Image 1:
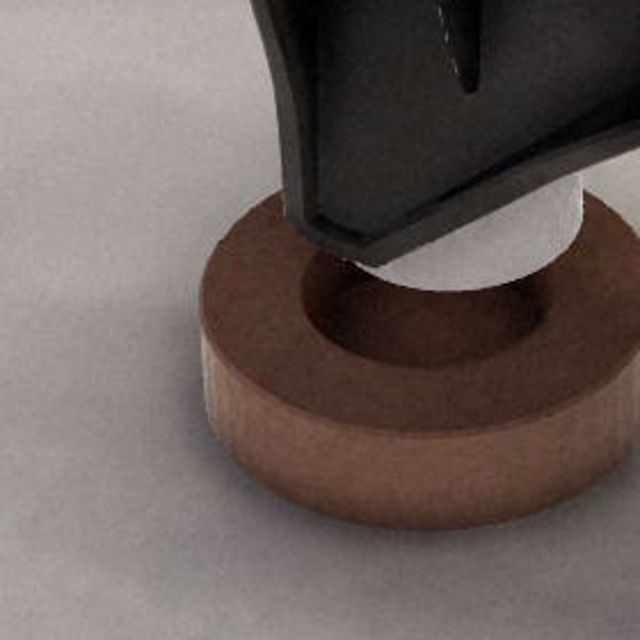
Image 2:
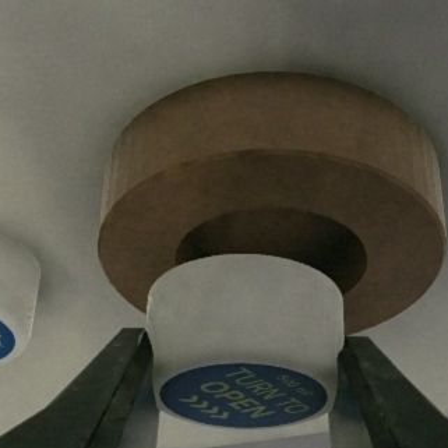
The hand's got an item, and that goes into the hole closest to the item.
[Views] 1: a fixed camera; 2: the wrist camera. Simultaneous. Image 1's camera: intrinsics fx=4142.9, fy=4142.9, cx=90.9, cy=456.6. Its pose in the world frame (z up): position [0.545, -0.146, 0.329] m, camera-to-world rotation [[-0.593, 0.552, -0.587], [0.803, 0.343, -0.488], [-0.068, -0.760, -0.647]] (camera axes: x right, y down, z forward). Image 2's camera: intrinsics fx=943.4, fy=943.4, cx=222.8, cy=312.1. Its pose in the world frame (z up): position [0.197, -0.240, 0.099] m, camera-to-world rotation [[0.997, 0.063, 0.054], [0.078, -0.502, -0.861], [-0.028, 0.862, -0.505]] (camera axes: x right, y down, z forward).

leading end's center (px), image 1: (458, 216)
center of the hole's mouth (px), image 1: (427, 287)
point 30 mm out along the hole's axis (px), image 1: (423, 86)
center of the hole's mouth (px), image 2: (270, 264)
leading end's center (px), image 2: (245, 303)
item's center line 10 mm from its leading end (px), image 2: (244, 361)
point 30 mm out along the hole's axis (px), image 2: (270, 436)
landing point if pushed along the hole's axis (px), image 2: (245, 256)
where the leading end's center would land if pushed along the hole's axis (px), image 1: (458, 273)
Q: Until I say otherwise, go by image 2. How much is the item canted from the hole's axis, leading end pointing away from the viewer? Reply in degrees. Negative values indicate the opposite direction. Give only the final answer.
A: -3
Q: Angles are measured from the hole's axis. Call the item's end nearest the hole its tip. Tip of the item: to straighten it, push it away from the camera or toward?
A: Away
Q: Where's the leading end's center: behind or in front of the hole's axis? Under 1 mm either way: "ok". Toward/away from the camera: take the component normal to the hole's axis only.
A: in front
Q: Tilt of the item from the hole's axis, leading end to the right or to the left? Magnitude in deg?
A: 0 deg
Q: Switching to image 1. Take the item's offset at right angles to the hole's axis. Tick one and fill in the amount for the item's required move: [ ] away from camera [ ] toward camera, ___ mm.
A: Toward camera, 2.5 mm
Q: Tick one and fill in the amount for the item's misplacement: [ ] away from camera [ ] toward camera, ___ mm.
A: Away from camera, 2.5 mm
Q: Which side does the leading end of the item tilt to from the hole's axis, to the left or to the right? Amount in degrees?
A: right, 2 deg
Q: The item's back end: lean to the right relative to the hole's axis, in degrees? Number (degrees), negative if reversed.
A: -2
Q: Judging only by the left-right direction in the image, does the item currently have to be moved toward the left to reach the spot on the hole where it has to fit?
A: Yes
